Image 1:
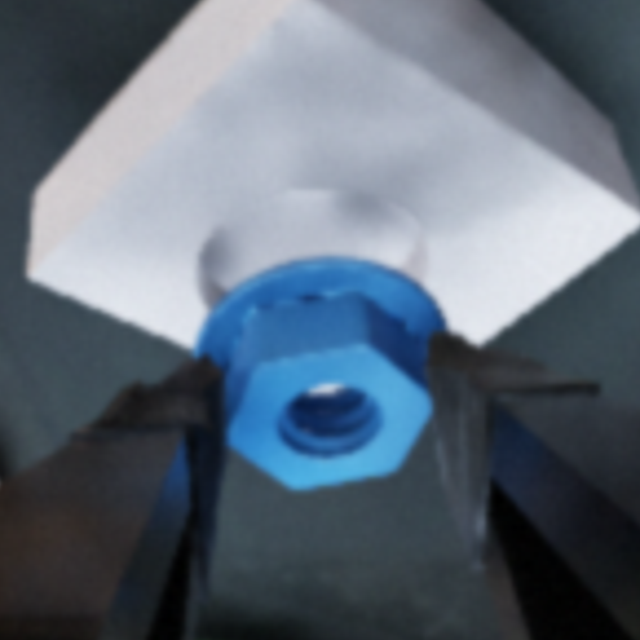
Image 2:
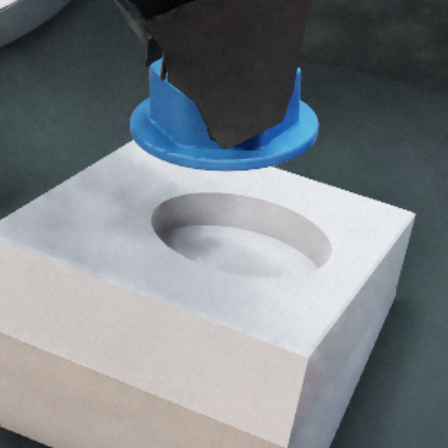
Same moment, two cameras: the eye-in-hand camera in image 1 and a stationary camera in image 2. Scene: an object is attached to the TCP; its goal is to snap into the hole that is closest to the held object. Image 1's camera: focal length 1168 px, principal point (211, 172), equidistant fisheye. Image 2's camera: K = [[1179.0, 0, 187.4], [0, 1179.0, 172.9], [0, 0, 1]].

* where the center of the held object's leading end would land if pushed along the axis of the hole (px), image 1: (306, 236)
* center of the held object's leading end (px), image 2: (223, 130)
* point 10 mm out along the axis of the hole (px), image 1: (320, 323)
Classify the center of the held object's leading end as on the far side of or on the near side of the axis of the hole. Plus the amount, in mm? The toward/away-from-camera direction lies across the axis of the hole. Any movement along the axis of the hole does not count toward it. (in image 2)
4.0 mm to the near side
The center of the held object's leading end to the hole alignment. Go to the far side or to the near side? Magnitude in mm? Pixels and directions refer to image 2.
4.0 mm to the far side
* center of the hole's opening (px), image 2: (241, 232)
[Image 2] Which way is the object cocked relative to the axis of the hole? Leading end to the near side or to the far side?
far side
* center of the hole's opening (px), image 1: (313, 271)
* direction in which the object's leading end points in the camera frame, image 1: [-0.01, -0.56, 0.83]
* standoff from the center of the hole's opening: 21.5 mm
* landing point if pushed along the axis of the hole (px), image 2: (204, 234)
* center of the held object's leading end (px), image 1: (322, 354)
